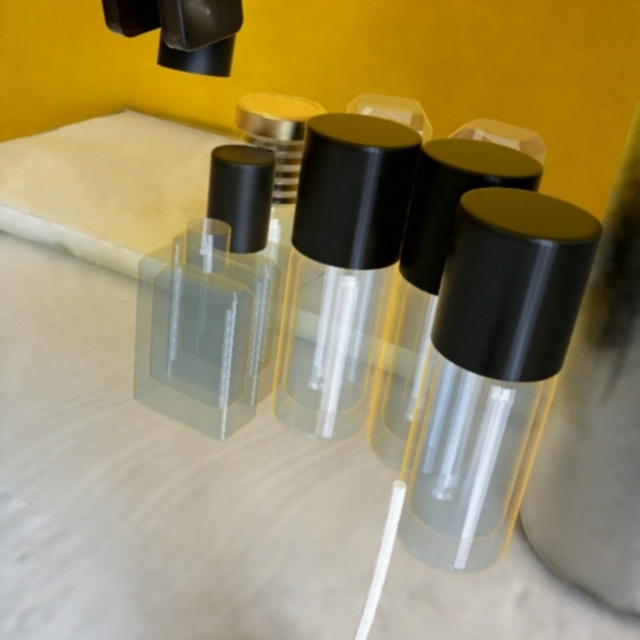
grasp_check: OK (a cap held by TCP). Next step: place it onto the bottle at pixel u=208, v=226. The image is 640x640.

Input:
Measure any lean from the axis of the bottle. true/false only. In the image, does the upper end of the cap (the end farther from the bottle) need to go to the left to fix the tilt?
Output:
true
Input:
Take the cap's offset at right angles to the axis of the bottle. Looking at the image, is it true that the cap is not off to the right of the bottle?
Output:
Yes
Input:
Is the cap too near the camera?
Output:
No
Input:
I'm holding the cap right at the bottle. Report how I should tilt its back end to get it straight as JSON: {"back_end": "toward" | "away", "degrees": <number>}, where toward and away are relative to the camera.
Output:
{"back_end": "toward", "degrees": 8}
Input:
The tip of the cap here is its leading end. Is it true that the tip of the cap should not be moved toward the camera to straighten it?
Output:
Yes
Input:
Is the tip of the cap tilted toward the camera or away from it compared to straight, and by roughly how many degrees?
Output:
Toward the camera, 8°
